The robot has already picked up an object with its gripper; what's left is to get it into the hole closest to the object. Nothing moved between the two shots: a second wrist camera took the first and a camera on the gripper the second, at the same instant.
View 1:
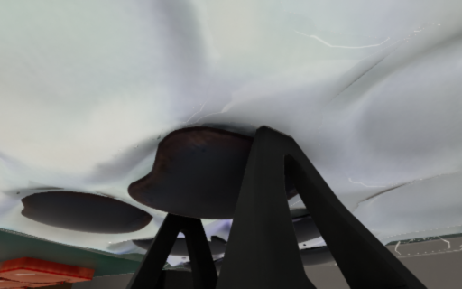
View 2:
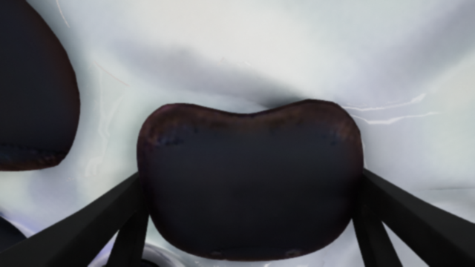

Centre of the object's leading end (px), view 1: (217, 183)
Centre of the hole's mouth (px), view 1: (225, 184)
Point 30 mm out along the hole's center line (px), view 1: (226, 245)
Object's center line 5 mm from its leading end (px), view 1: (218, 192)
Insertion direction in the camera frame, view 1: [-0.02, -0.82, 0.57]
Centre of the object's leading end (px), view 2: (247, 187)
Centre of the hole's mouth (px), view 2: (233, 196)
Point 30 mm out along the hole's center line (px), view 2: (228, 265)
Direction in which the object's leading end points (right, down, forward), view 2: [0.03, -0.56, 0.83]
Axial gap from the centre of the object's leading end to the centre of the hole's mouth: 3.9 mm
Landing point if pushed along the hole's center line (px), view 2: (247, 180)
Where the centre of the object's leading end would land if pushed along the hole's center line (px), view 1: (218, 175)

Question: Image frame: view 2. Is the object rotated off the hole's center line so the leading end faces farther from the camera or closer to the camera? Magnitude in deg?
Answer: 1.3 degrees closer

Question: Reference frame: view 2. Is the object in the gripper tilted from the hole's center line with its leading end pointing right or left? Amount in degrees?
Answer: 0.9 degrees left

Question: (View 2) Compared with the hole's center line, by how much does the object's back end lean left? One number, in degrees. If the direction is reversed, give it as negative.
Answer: -0.9

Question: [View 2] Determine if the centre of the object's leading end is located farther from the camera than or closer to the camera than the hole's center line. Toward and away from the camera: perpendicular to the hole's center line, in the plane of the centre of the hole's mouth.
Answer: Closer

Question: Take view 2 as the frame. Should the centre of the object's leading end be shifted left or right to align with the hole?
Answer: Left

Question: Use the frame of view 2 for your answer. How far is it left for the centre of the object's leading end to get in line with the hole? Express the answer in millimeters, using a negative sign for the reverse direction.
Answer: 5.1
